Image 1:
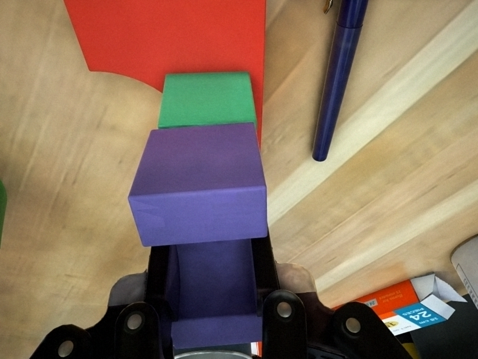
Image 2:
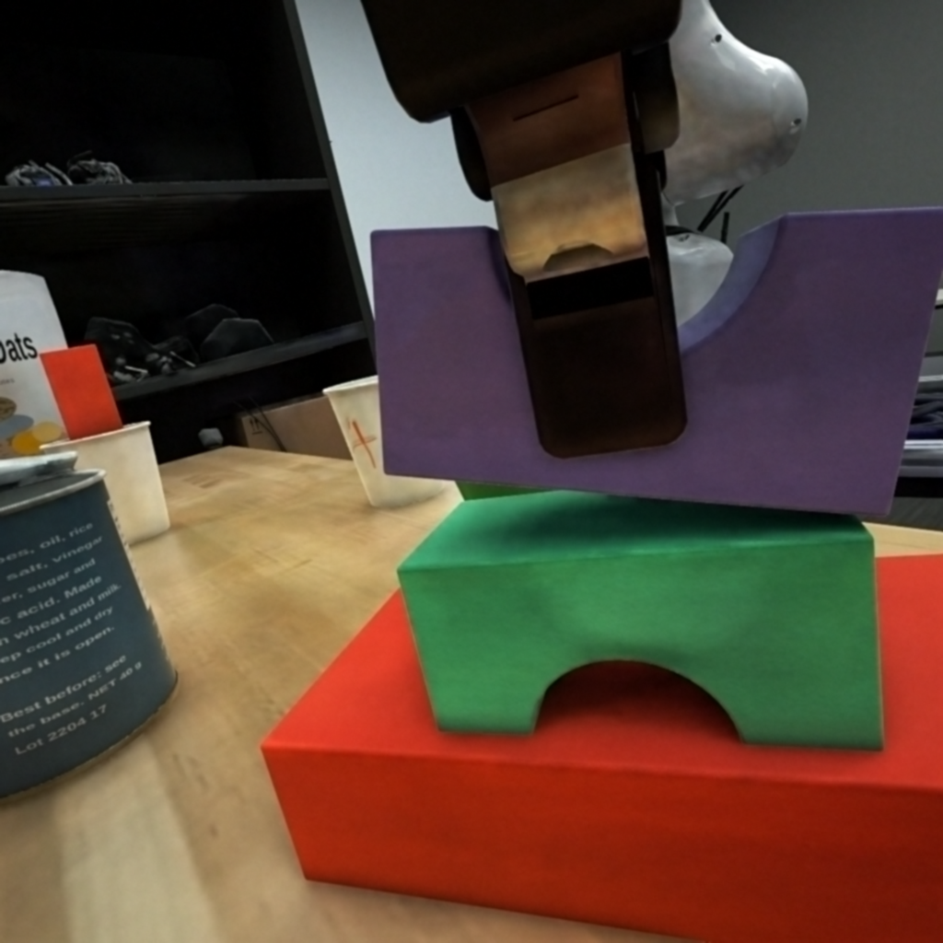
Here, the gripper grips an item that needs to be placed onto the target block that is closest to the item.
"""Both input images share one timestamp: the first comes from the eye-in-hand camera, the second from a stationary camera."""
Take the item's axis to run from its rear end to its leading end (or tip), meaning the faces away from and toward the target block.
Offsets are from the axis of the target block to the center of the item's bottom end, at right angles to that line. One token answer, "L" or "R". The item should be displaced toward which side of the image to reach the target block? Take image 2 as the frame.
L
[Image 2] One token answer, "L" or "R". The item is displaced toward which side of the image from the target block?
R
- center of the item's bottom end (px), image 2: [613, 461]
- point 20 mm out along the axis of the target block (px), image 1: [214, 229]
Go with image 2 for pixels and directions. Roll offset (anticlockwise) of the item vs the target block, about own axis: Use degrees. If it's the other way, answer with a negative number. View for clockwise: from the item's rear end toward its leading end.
1.7
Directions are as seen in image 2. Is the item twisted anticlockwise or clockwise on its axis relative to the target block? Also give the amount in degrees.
1.7° anticlockwise
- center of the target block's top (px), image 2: [612, 512]
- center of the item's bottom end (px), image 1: [213, 206]
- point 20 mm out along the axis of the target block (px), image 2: [596, 408]
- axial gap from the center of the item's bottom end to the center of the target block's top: 9.7 mm
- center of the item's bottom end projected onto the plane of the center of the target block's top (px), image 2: [620, 511]
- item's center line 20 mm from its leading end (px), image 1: [213, 241]
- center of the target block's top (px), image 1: [214, 191]
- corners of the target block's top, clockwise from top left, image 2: [457, 499], [814, 461], [882, 535], [392, 567]
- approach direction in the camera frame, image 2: [0.20, 0.95, 0.23]
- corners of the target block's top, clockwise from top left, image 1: [155, 125], [258, 121], [254, 237], [183, 241]
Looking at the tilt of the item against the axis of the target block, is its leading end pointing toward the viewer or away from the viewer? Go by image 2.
away
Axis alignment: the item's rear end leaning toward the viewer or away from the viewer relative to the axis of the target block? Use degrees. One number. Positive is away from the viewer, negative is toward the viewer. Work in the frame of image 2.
-2.1
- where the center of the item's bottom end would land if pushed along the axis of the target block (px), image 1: [213, 189]
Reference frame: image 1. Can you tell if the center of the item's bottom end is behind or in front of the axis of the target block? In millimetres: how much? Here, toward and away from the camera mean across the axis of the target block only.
1.6 mm in front
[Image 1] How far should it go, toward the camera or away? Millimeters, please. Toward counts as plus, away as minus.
-1.6 mm
